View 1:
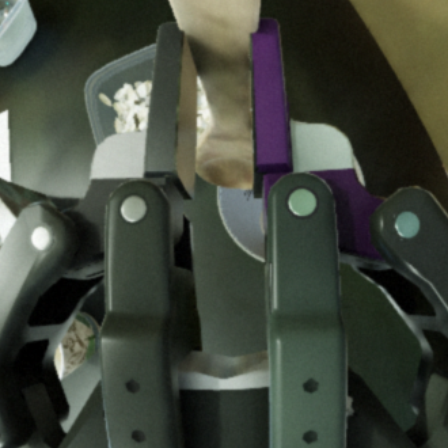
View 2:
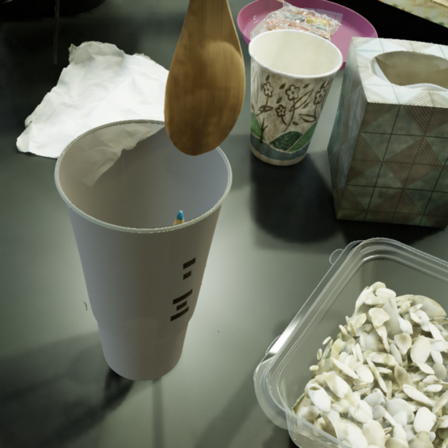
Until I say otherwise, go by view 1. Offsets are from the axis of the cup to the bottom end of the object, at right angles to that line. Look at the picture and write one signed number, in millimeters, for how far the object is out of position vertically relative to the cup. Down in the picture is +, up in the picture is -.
-5 mm

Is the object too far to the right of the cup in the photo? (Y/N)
N

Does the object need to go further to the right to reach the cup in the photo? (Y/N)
Y

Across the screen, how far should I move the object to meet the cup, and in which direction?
35 mm to the right

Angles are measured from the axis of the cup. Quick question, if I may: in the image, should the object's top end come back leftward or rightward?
It should come back 4° leftward.
